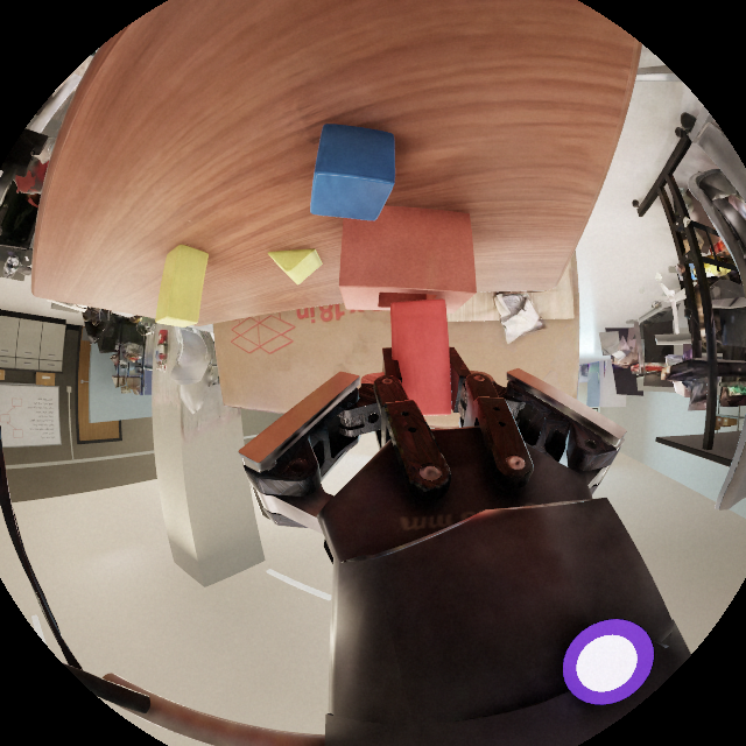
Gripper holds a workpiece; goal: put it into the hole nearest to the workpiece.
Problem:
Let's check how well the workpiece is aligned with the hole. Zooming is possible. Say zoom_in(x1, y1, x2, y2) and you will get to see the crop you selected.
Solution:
zoom_in(320, 230, 560, 470)
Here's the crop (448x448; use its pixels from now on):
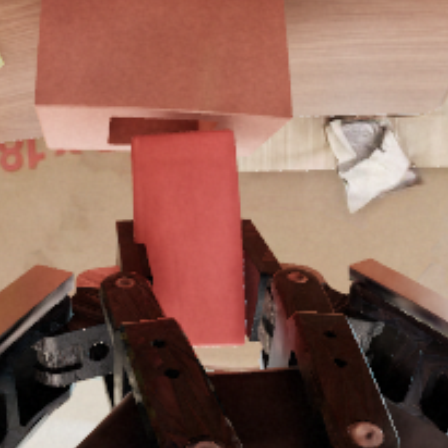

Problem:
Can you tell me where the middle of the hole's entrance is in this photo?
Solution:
[158, 133]

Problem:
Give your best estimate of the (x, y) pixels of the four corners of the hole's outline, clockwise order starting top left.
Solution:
[110, 116], [218, 121], [198, 148], [107, 144]

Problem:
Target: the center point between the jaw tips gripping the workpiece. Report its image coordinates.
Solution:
[181, 247]

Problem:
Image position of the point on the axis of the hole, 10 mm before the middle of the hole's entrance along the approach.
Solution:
[158, 163]

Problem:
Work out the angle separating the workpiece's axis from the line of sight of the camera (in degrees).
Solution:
75°

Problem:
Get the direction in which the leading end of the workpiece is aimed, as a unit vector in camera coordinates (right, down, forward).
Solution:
[-0.03, -1.00, 0.05]

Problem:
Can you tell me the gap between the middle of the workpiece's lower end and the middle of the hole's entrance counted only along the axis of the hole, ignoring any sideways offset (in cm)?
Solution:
0.59 cm

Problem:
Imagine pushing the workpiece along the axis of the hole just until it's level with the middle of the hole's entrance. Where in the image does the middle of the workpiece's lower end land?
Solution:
[184, 125]

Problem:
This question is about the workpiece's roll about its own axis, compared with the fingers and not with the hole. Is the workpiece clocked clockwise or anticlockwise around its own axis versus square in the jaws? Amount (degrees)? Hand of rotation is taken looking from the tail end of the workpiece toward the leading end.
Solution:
anticlockwise, 13°

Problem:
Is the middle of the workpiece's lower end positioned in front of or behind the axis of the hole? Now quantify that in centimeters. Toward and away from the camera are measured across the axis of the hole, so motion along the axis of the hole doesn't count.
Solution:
Can't tell exactly from this view: somewhere between 1.40 cm in front and 0.30 cm in front. A closer look or another angle would help.

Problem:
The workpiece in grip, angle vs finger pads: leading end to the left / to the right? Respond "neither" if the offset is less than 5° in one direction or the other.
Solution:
neither

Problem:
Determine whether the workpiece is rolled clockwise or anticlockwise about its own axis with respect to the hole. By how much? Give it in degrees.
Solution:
anticlockwise, 13°

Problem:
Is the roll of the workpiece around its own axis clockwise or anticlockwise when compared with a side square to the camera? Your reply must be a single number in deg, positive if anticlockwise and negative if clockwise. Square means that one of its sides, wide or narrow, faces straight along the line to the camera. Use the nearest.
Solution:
3

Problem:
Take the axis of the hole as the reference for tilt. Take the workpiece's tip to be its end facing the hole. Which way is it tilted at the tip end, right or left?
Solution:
left

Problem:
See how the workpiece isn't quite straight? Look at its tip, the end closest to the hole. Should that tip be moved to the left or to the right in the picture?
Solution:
Right

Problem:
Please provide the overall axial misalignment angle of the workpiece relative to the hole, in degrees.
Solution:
3°
